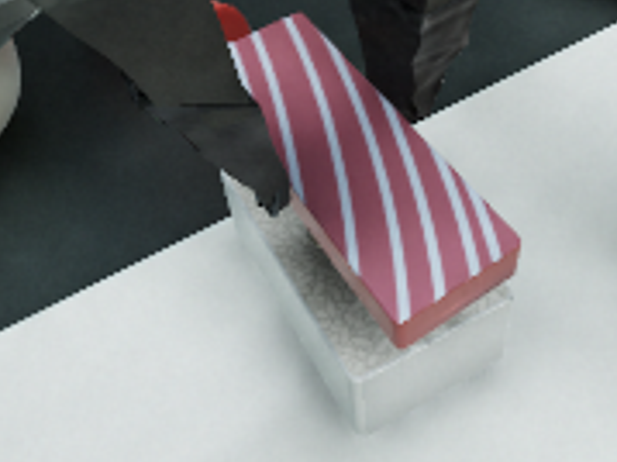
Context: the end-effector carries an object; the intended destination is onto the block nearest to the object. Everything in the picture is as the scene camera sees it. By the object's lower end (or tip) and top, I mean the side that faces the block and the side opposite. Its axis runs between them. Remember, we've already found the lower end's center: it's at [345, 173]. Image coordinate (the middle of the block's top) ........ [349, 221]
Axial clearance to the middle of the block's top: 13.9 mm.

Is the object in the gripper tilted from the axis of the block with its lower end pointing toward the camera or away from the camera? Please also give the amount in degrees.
Away, 11 deg
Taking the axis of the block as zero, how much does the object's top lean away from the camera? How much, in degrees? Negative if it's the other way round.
-11
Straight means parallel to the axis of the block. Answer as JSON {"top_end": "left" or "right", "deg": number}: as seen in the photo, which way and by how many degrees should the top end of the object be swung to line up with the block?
{"top_end": "right", "deg": 3}
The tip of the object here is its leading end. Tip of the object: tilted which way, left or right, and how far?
3° to the right
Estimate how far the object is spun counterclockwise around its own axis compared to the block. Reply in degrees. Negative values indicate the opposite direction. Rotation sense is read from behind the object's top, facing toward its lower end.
3
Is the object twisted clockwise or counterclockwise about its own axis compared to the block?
Counterclockwise
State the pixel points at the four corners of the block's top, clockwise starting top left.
[214, 163], [348, 113], [520, 293], [352, 382]
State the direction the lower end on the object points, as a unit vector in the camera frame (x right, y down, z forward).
[0.07, 0.61, 0.79]
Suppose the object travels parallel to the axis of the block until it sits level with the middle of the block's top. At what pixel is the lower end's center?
[349, 220]
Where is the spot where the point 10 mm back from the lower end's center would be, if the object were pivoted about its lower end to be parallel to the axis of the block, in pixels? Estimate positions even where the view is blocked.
[341, 134]
